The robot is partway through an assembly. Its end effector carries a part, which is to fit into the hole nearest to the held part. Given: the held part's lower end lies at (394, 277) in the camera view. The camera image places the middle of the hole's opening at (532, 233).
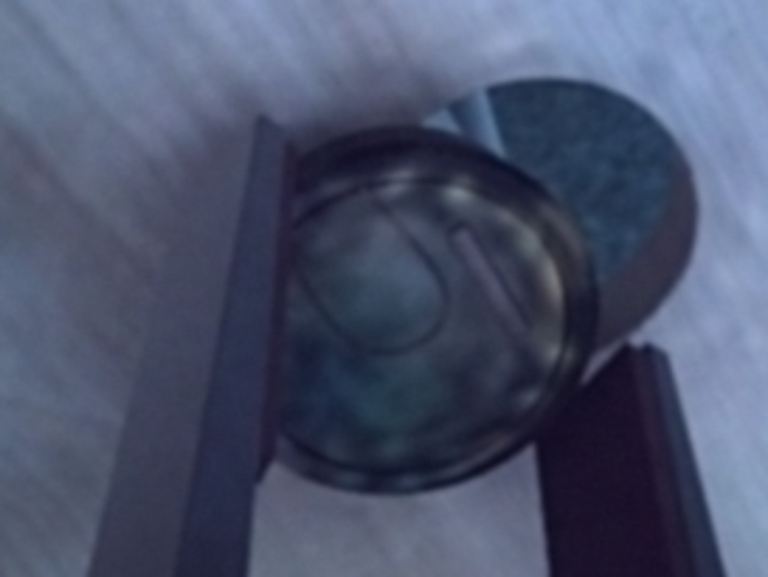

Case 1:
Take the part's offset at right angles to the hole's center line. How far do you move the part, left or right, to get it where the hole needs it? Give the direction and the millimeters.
19 mm right

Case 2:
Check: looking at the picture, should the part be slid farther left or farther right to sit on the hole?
Farther right

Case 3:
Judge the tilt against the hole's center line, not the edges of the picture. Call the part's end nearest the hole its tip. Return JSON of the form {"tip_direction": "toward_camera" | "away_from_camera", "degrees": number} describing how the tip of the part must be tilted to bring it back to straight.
{"tip_direction": "toward_camera", "degrees": 5}

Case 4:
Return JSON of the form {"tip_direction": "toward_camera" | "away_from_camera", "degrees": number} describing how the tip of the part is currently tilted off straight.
{"tip_direction": "away_from_camera", "degrees": 5}

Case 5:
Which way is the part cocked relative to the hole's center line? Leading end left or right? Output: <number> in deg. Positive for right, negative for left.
-4

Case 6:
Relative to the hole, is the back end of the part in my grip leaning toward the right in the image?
Yes

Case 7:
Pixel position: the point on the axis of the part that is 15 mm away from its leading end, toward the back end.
(410, 330)

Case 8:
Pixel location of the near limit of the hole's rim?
(502, 83)

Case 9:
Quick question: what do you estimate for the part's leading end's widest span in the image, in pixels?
325 px

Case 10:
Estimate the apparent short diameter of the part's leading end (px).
289 px

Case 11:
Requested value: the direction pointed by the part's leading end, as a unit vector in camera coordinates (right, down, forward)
[-0.13, -0.47, 0.87]

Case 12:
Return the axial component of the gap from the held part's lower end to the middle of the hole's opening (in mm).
7 mm

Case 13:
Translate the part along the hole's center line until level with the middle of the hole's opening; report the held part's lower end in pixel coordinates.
(390, 251)

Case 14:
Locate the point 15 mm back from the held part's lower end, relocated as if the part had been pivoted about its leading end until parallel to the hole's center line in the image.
(404, 340)
